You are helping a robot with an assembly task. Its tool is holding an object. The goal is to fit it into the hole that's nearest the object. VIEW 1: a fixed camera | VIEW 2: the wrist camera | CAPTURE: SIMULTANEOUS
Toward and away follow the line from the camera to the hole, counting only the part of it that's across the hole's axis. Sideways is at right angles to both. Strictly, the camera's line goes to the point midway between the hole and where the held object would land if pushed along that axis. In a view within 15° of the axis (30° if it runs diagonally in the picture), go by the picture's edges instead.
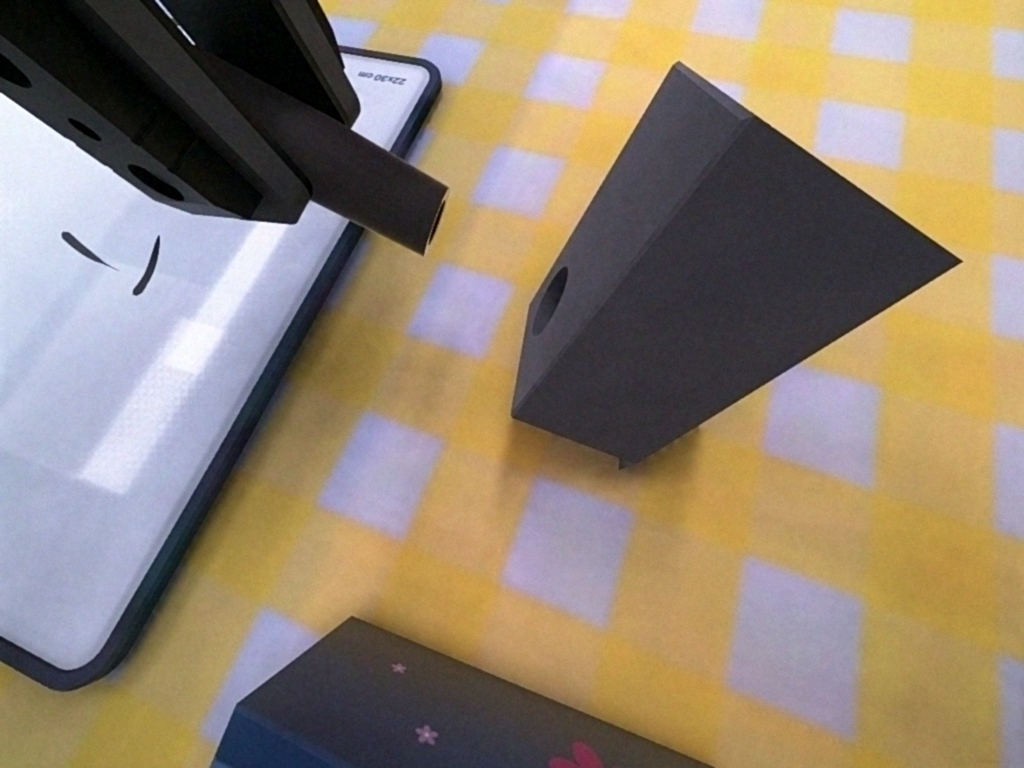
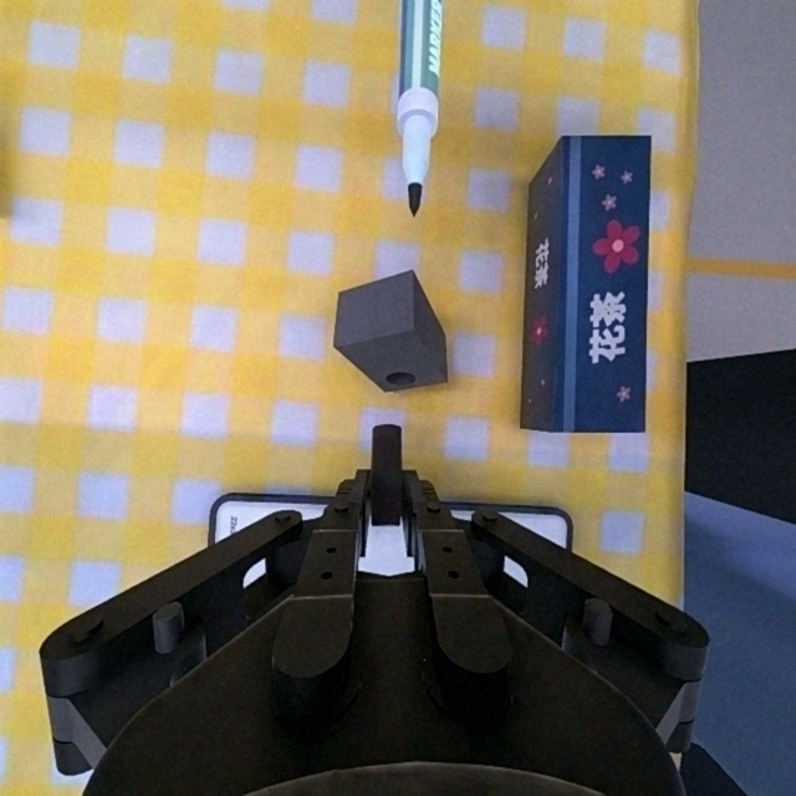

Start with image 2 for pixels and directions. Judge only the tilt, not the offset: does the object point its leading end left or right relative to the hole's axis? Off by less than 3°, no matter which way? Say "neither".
neither
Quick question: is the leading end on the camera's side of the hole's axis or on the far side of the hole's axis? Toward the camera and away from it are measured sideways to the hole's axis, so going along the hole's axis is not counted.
Far side
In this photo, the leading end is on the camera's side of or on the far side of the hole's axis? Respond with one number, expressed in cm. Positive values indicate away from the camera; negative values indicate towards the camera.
0.2
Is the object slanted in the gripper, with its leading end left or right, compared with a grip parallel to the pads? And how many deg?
0°
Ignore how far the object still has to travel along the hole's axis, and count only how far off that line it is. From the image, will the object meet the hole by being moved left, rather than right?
No
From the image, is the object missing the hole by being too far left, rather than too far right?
Yes
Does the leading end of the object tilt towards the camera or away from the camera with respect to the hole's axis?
Away
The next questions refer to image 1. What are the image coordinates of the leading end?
[438, 223]
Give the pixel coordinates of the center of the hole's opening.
[549, 301]
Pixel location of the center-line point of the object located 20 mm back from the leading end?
[342, 171]
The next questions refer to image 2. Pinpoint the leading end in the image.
[386, 428]
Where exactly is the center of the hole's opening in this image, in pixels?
[400, 378]
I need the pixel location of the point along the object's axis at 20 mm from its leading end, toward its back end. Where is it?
[386, 466]
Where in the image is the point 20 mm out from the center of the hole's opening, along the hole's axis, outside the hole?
[400, 413]
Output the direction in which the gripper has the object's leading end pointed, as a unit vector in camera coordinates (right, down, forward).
[-0.01, -0.89, 0.46]
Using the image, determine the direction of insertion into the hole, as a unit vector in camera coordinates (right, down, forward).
[0.01, -0.92, 0.39]
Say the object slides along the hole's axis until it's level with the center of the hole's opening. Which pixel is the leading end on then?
[388, 379]
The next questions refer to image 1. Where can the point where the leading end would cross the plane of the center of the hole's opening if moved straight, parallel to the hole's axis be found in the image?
[554, 279]
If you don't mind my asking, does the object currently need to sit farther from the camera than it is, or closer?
closer
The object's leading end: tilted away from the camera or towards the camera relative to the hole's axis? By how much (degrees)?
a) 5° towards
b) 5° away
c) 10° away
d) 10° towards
b
